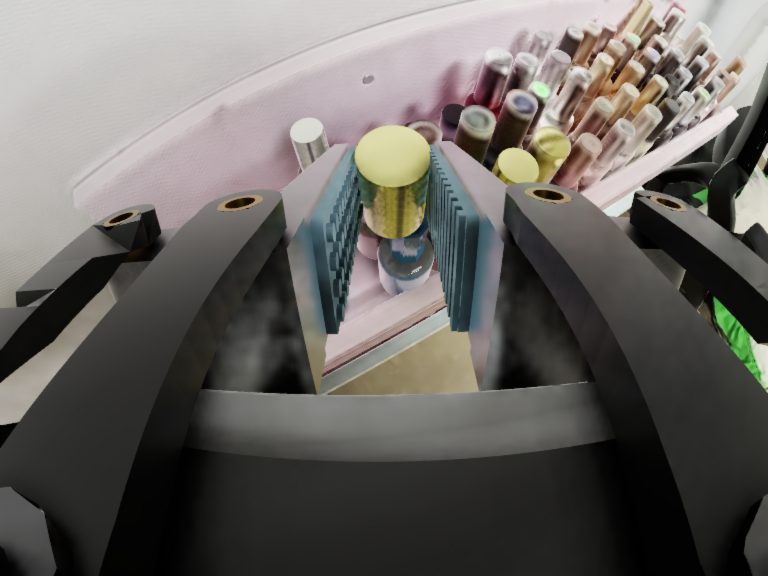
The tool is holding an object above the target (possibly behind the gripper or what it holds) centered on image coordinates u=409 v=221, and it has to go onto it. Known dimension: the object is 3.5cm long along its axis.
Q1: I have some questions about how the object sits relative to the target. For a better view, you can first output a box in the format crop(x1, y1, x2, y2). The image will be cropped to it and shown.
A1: crop(310, 120, 520, 330)
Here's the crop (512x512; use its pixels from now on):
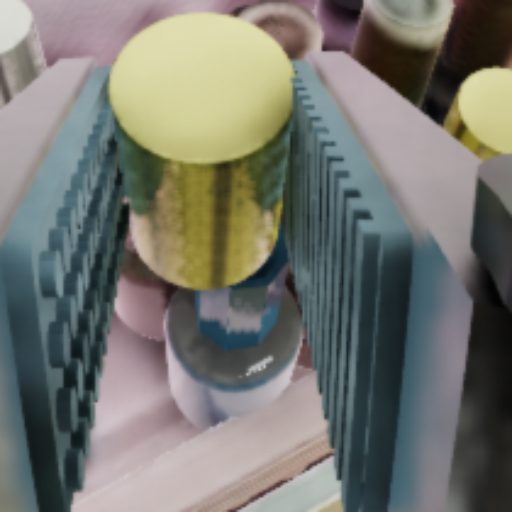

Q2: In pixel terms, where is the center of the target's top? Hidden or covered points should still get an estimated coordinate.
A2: (243, 246)

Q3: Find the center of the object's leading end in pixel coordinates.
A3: (204, 222)

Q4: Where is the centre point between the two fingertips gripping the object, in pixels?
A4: (204, 152)

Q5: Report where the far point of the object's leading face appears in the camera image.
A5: (209, 159)

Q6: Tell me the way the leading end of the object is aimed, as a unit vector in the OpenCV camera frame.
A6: [0.03, 0.25, 0.97]

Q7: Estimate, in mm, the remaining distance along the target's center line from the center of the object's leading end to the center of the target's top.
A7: 22.2 mm

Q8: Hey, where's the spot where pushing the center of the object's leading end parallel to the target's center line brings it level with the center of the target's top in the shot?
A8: (203, 282)

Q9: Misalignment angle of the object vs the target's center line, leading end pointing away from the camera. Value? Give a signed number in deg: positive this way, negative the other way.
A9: 1

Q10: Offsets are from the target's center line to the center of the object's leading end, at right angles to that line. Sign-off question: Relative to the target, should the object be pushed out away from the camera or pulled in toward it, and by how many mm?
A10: Out away from the camera, 7.1 mm

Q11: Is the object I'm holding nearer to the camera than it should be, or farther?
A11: It's nearer than it should be.

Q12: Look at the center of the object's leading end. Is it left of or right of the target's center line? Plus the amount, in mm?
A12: 6.2 mm left

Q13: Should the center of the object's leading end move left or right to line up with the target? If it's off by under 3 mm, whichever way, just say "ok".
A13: right
